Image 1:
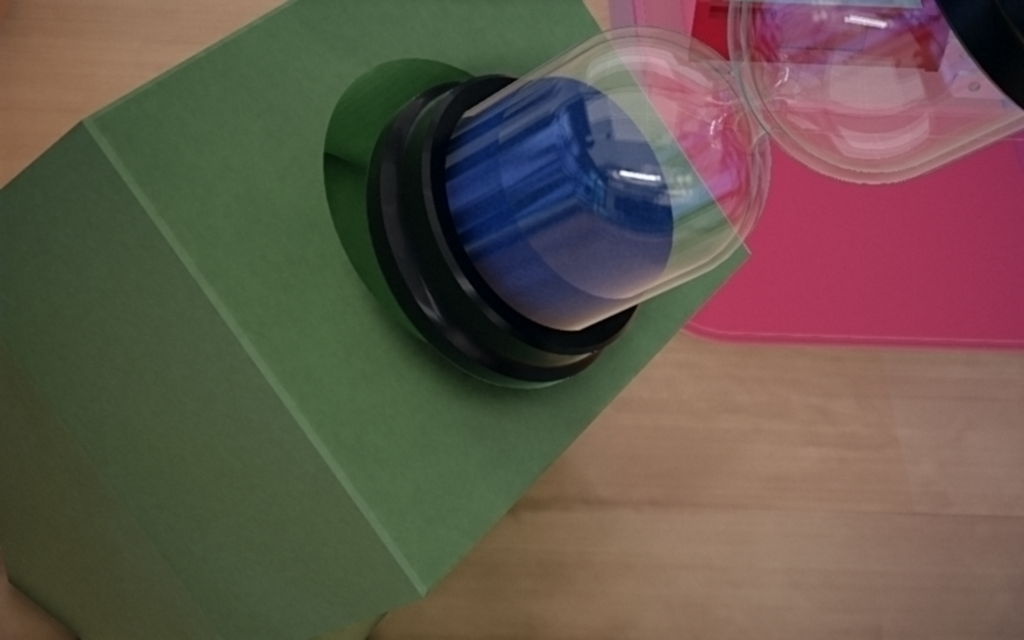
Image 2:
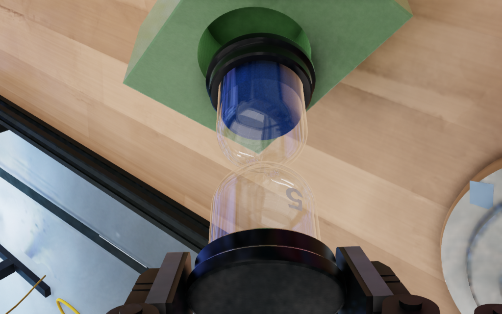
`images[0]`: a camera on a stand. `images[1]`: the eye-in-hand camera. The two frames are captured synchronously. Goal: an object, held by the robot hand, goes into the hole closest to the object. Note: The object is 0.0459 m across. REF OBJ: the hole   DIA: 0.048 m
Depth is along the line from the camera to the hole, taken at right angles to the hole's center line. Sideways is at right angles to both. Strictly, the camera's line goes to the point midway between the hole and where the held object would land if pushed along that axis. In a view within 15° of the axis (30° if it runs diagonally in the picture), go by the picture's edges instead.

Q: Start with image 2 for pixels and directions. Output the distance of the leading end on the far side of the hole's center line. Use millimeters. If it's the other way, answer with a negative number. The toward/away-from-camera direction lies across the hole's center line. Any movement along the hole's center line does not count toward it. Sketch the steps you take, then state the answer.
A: Image 2: leading end at (260, 77), hole at (254, 58)
Image 1: leading end at (490, 238), hole at (458, 207)
Let g be the gap along the axis, d the offset away from image 2's camera, and s the offset to the right in image 2
s ≈ 2.7 mm
In image 2 it looks 8.2 mm out along the axis: 0.59 g + 0.81 d - 0.01 s = 8.2
In image 1 it looks 1.6 mm out along the axis: 0.72 g - 0.52 d + 0.47 s = 1.6
Solving: g = 5.1 mm, d = 6.4 mm
Answer: +6.4
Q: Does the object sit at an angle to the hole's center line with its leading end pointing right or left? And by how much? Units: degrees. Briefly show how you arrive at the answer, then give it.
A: Leading end at (260, 77)
50 mm back along its center line: (262, 166)
If it were straight, that would be at (260, 165)
The difference has a component of 2.5 px right
At about 2.81 px/mm, that's 2.5 / 2.81 = 0.9 mm
Its tail end leans asin(0.9 / 50) = 1° that way, so its leading end points left
Answer: left, 1 deg
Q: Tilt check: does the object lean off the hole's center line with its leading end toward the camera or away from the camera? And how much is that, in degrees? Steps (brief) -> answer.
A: If it were straight, the object would be seen about 38° from end-on
It's seen about 38° from end-on
Its tail end leans 38 - 38 = 0°
Answer: 0 deg
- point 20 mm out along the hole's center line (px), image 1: (546, 154)
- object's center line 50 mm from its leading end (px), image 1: (745, 103)
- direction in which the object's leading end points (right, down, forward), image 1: [-0.65, 0.31, 0.69]
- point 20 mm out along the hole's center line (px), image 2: (253, 88)
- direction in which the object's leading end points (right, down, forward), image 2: [0.00, -0.74, 0.67]
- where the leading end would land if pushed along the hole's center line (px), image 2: (260, 70)
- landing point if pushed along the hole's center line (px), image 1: (468, 251)
